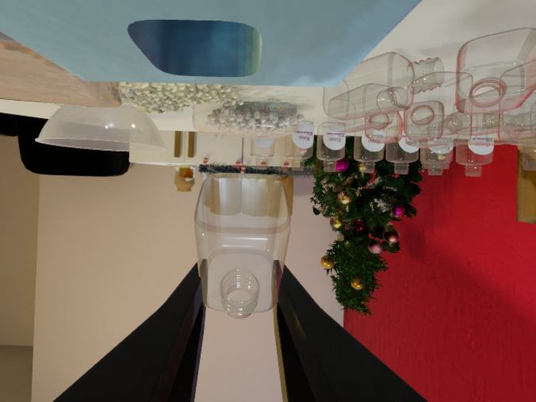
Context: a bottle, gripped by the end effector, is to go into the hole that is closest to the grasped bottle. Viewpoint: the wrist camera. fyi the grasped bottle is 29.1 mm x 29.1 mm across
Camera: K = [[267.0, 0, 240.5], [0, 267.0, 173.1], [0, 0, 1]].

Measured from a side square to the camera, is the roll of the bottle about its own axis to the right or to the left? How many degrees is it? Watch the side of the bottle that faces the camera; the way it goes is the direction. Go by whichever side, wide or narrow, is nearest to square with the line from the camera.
0.3 degrees right

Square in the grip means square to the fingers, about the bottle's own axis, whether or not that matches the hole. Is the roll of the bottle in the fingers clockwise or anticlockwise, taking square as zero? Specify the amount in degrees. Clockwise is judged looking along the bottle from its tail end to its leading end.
1.4 degrees anticlockwise

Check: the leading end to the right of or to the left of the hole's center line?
right

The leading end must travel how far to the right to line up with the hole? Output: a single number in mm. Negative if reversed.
-13.1

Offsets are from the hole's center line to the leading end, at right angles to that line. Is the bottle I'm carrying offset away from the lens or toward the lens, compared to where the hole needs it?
It's offset away from the lens.

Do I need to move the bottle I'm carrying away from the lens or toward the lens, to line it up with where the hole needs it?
I need to move it toward the lens.

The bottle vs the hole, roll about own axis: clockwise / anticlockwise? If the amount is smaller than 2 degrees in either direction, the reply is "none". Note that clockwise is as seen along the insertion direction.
none

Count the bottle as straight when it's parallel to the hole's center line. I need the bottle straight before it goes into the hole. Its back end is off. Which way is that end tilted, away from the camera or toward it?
Away from the camera.

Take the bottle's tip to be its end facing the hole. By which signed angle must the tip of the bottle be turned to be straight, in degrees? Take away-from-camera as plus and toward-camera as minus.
+34.2°

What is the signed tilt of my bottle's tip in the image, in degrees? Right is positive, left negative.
-2.3°

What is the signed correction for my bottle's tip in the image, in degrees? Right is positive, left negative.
2.3°

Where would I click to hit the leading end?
(243,195)

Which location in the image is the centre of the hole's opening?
(201,54)

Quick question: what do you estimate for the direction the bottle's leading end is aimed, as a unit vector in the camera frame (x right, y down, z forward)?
[0.03, -0.83, -0.56]

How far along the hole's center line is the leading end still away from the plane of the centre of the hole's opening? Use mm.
37.6 mm

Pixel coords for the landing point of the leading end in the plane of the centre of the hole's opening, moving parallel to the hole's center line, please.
(247,74)

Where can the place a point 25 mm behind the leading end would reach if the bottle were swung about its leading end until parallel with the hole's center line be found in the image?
(240,276)

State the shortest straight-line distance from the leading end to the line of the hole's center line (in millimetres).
17.5
